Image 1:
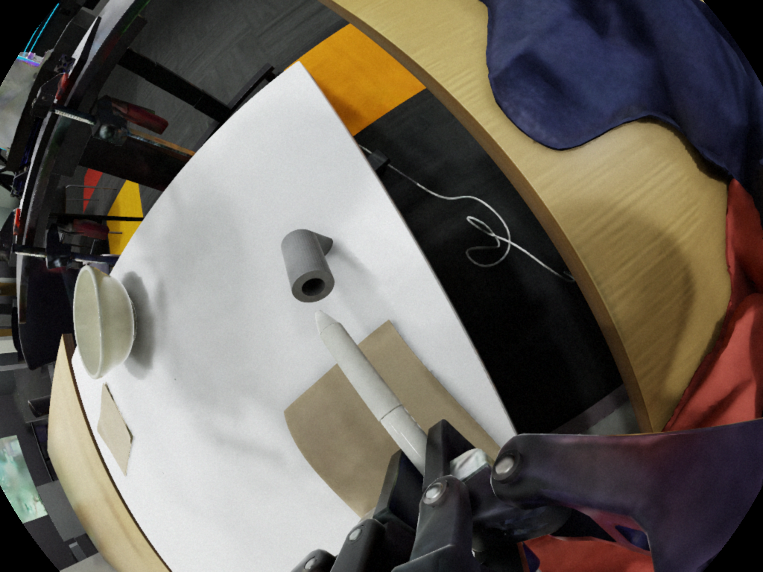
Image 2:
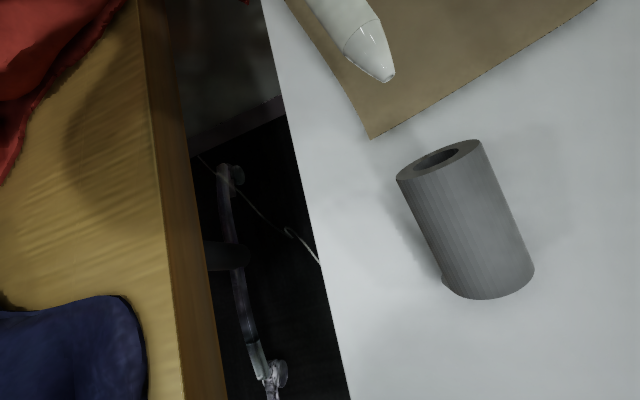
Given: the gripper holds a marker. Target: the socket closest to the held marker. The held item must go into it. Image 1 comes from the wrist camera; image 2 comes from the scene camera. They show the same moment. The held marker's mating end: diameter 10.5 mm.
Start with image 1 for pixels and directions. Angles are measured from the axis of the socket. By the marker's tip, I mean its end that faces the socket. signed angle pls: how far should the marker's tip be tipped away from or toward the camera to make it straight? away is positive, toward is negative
+6°
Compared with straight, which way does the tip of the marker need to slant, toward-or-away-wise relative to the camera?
Away from the camera
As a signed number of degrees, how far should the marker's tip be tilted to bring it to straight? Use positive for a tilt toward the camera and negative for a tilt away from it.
-6°
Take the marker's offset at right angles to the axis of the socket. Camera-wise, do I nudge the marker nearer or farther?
farther
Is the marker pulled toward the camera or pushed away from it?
pulled
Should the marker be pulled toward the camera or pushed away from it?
pushed
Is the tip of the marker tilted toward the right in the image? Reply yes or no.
no
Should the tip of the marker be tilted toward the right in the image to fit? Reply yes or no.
yes
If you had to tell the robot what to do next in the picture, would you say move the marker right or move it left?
I'd say move it right.
